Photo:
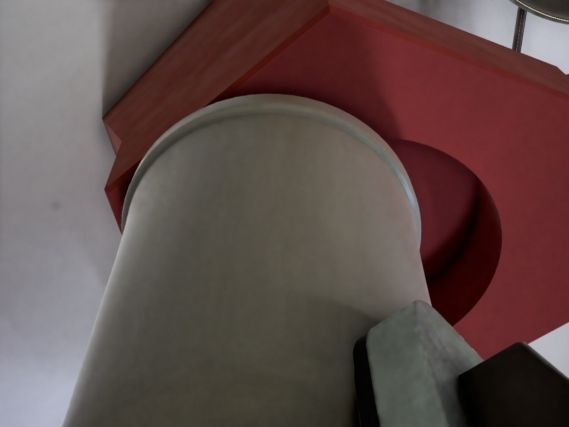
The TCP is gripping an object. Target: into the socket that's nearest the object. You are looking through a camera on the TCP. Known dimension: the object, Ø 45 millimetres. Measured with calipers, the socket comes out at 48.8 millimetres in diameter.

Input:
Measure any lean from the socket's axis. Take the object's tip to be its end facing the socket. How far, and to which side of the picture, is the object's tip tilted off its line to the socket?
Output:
2° to the right

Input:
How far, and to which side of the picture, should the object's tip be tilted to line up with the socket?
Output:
2° to the left

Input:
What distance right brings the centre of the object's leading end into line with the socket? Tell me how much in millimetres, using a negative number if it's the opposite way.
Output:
+13.8

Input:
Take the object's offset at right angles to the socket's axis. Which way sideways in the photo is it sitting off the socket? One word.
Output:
left

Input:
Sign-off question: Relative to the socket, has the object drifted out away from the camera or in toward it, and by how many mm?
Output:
In toward the camera, 13.5 mm

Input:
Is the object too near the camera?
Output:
Yes

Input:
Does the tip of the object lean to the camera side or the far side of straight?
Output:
It leans to the far side, by 3°.

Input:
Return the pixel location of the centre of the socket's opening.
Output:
[361, 262]

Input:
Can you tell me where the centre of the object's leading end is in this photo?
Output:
[272, 227]

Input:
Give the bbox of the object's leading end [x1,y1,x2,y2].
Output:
[129, 90, 414, 335]

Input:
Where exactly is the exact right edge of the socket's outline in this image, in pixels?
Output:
[501, 242]

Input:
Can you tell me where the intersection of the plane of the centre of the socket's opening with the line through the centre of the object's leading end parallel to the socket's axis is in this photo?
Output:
[271, 211]
